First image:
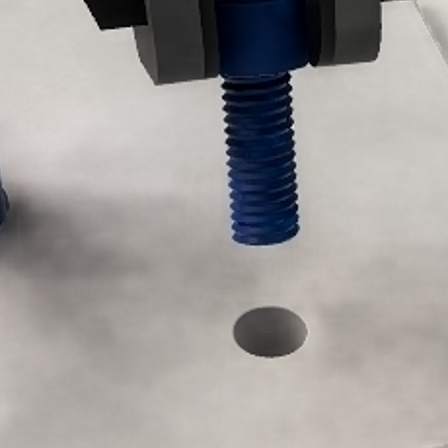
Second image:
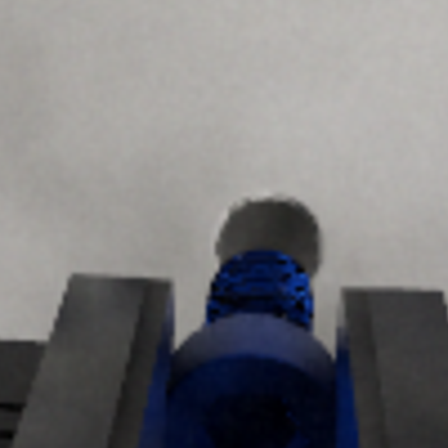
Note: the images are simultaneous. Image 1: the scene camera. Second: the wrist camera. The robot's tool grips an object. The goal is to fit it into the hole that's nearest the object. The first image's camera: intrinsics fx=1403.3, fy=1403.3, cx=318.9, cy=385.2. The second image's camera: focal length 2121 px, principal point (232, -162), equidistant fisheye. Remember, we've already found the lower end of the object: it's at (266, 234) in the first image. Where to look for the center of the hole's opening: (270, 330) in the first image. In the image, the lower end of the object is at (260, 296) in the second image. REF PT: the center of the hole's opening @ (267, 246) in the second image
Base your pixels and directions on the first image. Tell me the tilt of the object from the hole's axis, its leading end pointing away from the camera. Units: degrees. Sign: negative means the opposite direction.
-20
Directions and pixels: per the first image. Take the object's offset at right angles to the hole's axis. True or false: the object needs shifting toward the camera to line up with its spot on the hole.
True
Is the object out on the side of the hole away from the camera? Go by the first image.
Yes
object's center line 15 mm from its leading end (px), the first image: (258, 110)
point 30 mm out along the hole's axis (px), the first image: (270, 127)
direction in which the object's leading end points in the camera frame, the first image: [0.04, 0.90, 0.43]
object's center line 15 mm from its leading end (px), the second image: (255, 368)
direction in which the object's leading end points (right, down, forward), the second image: [0.04, -0.13, 0.99]
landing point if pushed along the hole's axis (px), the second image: (260, 297)
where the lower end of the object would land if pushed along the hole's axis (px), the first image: (266, 307)
